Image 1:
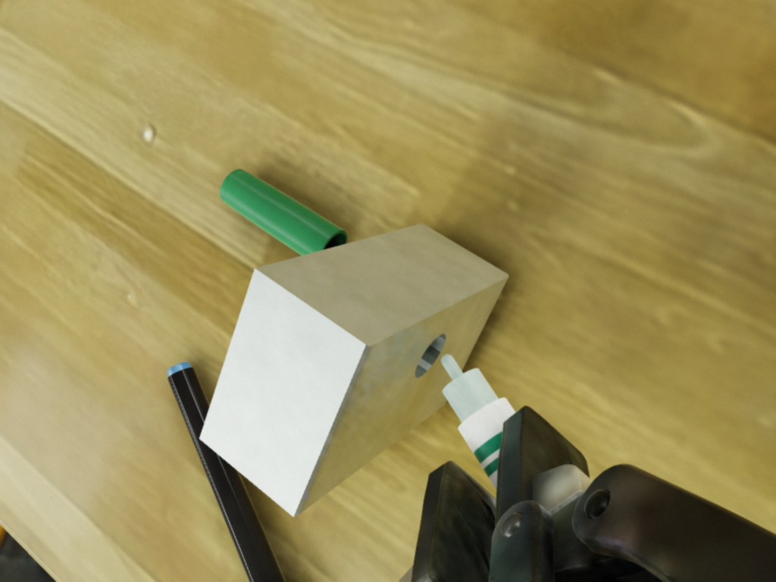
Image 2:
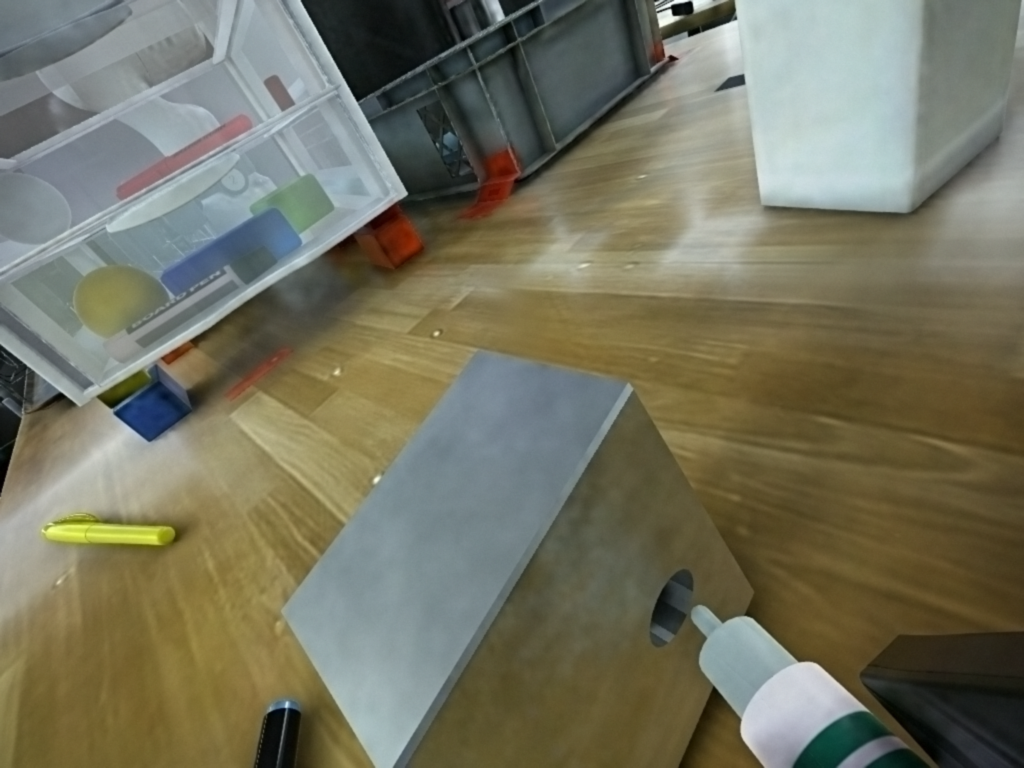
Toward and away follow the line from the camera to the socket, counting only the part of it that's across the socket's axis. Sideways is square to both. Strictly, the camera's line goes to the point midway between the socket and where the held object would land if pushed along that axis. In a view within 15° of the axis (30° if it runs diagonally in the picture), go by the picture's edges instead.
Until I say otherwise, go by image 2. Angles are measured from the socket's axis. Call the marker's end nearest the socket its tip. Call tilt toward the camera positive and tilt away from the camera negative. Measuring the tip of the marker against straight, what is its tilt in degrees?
-14.9°
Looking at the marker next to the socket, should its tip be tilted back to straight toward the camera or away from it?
Its tip should be tilted back toward the camera.
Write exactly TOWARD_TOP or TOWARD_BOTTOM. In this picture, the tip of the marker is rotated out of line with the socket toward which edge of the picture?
TOWARD_TOP
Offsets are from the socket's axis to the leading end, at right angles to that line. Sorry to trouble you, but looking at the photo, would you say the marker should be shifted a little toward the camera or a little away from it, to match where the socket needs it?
toward
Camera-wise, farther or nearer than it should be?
Farther
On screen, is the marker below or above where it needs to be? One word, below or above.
above
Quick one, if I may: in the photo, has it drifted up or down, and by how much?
Up, 2 mm
